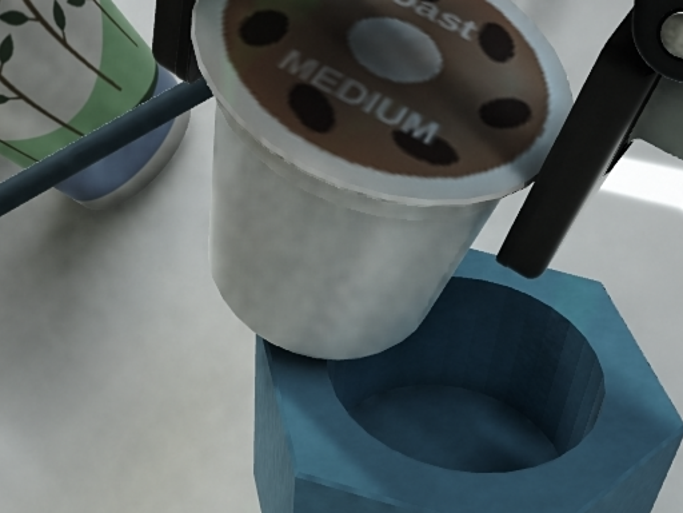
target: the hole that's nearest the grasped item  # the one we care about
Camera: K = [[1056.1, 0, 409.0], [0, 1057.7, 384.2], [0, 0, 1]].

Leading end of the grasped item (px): (321, 270)
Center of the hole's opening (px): (467, 365)
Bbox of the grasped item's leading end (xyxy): [208, 187, 429, 363]
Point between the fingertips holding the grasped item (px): (364, 149)
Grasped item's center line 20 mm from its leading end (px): (349, 184)
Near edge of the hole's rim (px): (461, 471)
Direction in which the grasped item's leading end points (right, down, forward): [-0.27, 0.55, 0.79]
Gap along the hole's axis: 5.8 mm
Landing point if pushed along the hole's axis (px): (319, 298)
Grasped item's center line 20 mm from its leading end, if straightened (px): (328, 166)

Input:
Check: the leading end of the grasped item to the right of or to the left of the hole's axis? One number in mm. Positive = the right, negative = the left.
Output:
-25.3

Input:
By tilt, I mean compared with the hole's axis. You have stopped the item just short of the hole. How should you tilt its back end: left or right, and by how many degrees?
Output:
Left, 10°

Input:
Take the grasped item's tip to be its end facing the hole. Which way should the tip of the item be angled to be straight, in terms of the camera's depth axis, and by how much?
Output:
Toward the camera, 9°

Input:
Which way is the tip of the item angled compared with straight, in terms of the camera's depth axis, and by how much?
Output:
Away from the camera, 9°

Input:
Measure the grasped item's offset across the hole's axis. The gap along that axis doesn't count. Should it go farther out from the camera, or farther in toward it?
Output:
Farther in toward the camera, 11.5 mm.

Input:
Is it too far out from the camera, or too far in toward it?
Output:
Too far out from the camera, 11.5 mm.
